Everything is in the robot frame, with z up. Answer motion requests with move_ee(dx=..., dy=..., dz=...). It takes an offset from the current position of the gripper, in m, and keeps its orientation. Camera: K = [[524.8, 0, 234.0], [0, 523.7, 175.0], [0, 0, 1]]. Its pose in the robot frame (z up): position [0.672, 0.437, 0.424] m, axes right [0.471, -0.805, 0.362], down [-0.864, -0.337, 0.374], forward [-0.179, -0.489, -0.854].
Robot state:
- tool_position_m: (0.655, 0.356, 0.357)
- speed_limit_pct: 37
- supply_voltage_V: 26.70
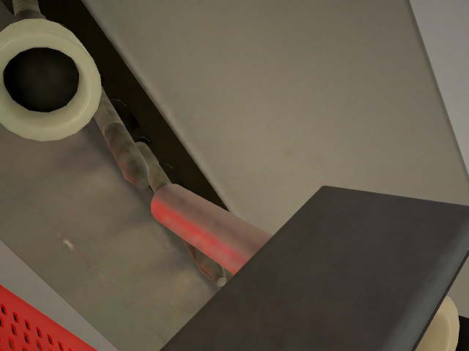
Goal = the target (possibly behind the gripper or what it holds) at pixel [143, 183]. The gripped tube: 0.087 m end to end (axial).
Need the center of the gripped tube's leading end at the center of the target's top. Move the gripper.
move_ee(dx=-0.003, dy=0.003, dz=-0.018)

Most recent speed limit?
37%

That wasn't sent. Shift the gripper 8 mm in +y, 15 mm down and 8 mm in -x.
move_ee(dx=-0.008, dy=0.008, dz=-0.015)
